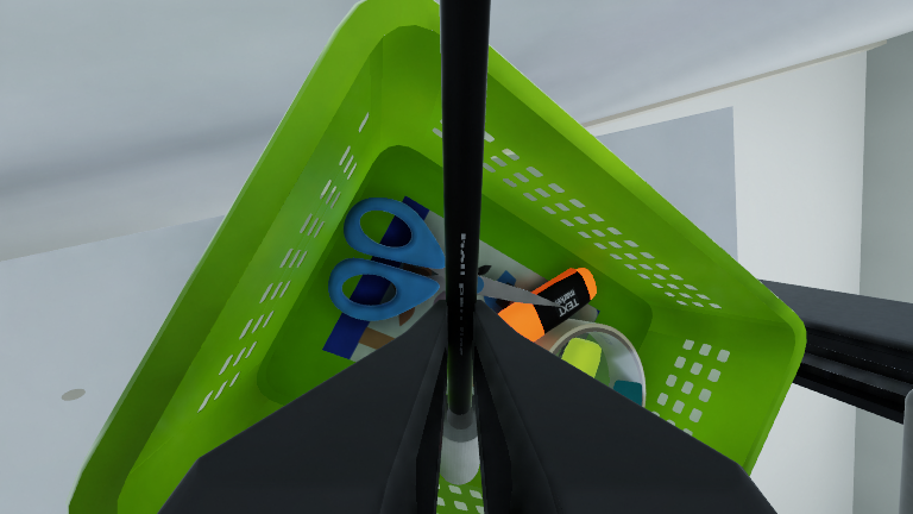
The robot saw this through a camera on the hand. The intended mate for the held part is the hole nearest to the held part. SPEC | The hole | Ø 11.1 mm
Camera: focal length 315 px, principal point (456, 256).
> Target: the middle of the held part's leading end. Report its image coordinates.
(459, 404)

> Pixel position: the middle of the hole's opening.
(460, 414)

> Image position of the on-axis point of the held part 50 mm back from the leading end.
(461, 310)

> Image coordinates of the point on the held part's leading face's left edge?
(448, 404)

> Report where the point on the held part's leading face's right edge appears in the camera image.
(471, 405)

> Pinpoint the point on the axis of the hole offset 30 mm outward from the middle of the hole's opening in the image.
(462, 371)

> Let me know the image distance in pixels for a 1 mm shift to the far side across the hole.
2.5

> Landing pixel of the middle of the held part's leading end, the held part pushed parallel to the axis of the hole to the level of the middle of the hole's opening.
(459, 409)

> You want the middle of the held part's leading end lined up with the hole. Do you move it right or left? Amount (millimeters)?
Right, 0.5 mm

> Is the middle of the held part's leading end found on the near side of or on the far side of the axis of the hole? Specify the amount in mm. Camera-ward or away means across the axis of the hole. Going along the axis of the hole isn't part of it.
Far side, 2.0 mm

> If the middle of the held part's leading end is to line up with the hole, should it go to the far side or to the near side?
Near side

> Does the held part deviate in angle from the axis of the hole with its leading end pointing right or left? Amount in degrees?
Right, 1.2°

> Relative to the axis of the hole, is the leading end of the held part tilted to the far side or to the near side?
Near side
